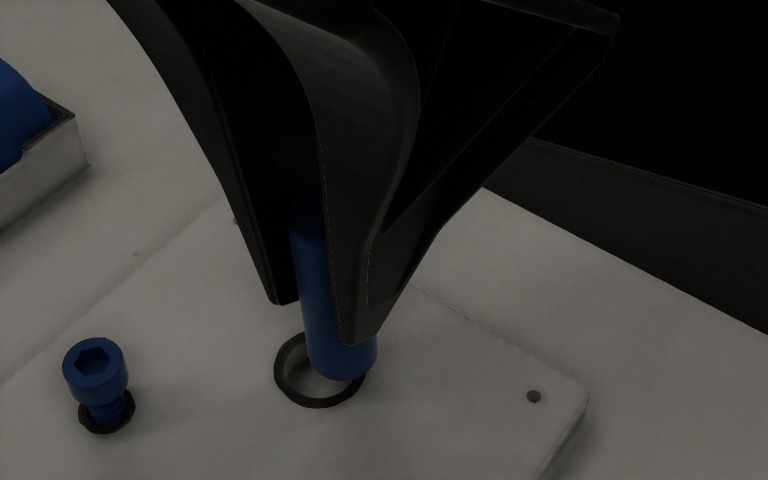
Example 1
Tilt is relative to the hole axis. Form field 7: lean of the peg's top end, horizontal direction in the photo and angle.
Left, 3°

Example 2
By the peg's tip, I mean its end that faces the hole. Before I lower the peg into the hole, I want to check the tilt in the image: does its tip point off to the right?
Yes

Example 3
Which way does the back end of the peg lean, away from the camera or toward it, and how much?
Toward the camera, 3 degrees.

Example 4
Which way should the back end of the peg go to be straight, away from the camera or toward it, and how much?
Away from the camera, 3 degrees.

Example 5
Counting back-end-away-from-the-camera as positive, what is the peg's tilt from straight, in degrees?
-3 degrees

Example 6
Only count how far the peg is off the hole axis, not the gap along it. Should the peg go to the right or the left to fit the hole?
It should go to the left.

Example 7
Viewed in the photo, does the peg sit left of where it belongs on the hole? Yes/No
No

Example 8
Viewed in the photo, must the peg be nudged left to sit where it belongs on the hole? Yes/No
Yes

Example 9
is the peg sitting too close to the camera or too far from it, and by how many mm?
too close to the camera, 1 mm

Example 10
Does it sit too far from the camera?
No.
